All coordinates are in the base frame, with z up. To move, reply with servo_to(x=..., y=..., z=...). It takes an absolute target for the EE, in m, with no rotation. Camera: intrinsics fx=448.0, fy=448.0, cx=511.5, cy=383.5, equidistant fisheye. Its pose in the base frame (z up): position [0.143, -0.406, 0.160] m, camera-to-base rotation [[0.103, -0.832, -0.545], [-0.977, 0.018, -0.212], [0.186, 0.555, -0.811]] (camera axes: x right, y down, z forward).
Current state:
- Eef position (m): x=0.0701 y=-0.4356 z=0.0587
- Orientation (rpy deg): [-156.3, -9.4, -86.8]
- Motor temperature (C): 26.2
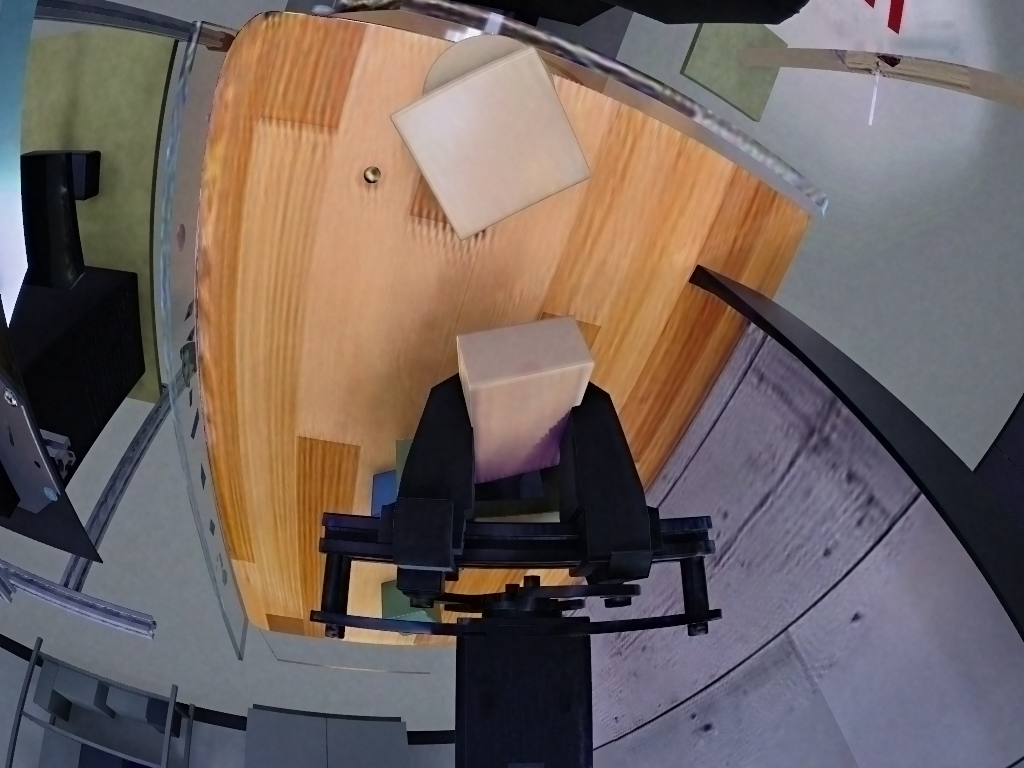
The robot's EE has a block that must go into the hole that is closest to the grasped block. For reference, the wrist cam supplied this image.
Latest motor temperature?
26.2 C

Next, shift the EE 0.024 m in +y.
servo_to(x=0.0701, y=-0.4116, z=0.0587)

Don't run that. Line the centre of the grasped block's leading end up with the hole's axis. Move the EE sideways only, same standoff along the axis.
servo_to(x=0.0678, y=-0.4314, z=0.0632)
